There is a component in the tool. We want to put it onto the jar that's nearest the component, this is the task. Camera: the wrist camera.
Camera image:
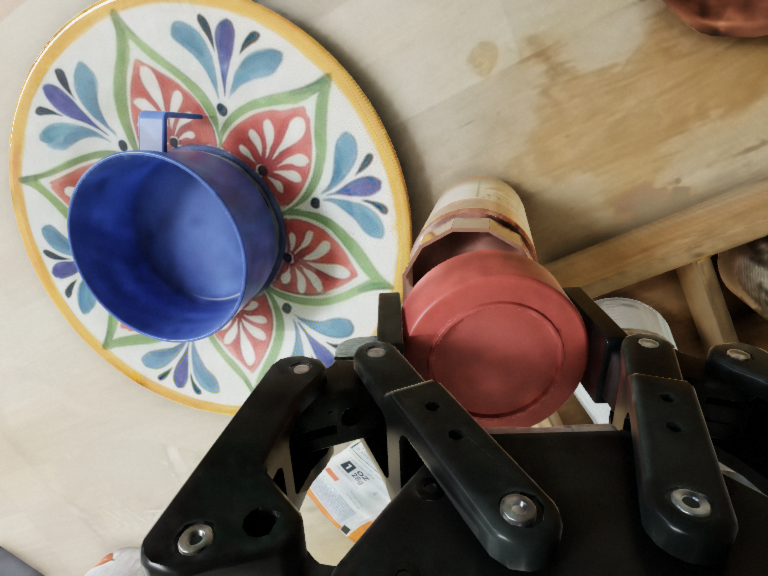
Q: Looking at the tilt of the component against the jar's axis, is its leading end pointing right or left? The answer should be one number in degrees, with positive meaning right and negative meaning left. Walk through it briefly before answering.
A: Leading end at [482, 331]
20 mm back along its center line: [496, 363]
If it were straight, that would be at [482, 360]
The difference has a component of 14.1 px right
At about 3.53 px/mm, that's 14.1 / 3.53 = 4.0 mm
Its rear end leans asin(4.0 / 20) = 12° that way, so its leading end points left
Answer: -12
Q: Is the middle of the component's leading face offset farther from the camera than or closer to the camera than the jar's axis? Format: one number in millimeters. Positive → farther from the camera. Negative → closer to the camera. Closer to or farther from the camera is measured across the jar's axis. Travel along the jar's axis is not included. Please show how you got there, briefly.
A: Leading end at [482, 331], jar at [468, 293]
Gap along the axis ≈ 18.3 mm
Pushed straight on, it lands at [483, 309]
Its miss has a component of 14.9 px farther from the camera
Scale that way ≈ 2.56 px/mm
Offset = 14.9 / 2.56 = 5.8 mm
Answer: 5.8
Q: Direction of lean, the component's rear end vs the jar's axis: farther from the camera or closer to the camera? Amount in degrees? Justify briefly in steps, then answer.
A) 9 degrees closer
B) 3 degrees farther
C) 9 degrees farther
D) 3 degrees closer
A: Leading end at [482, 331]
20 mm back along its center line: [496, 363]
If it were straight, that would be at [482, 360]
The difference has a component of 2.6 px farther from the camera
At about 3.04 px/mm, that's 2.6 / 3.04 = 0.9 mm
Its rear end leans asin(0.9 / 20) = 3° that way, so its leading end points closer to the camera
Answer: B
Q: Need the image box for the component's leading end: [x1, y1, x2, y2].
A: [397, 249, 569, 401]
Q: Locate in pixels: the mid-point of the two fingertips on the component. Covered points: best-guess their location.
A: [475, 311]
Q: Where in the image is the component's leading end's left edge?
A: [397, 333]
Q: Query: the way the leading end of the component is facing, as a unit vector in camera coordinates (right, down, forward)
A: [0.00, -0.39, 0.92]
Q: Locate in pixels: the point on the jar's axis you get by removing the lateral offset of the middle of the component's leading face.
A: [466, 313]
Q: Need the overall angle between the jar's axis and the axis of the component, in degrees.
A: 12 degrees
